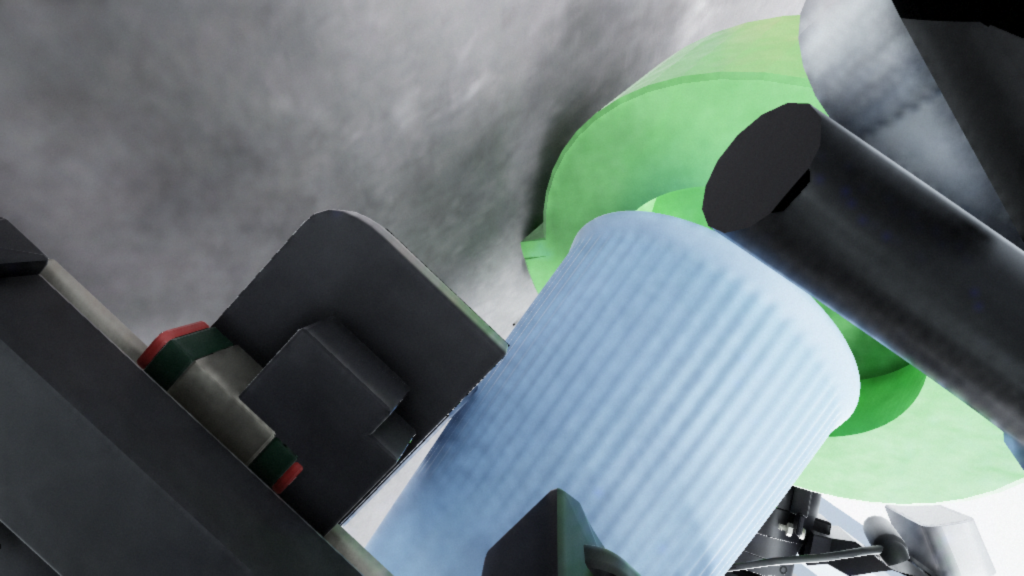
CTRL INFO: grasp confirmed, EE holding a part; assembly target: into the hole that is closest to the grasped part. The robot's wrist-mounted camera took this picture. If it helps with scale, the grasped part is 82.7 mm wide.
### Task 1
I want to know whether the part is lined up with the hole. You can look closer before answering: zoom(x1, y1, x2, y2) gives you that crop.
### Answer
zoom(454, 0, 1024, 570)
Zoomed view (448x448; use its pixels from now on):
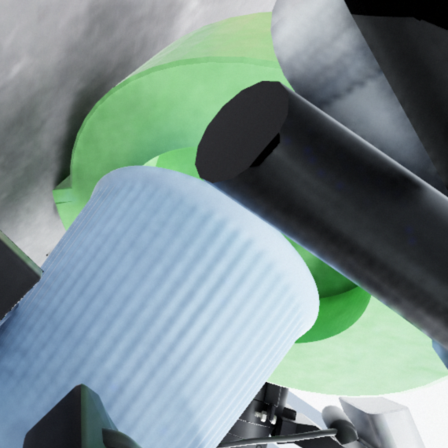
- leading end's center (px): [190, 257]
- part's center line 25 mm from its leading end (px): [150, 311]
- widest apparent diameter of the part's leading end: 257 px
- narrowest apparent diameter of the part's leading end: 124 px
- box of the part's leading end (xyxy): [94, 164, 320, 337]
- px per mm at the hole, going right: 2.9
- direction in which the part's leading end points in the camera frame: [0.64, -0.68, 0.36]
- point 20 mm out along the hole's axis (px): [200, 289]
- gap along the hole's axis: 14 mm
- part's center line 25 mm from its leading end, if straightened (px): [152, 305]
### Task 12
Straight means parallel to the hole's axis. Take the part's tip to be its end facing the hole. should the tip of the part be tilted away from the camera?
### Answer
yes
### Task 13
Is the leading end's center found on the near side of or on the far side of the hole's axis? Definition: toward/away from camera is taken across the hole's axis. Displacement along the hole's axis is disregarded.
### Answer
near side
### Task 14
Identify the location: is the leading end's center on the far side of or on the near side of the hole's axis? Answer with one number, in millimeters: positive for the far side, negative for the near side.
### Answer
-4
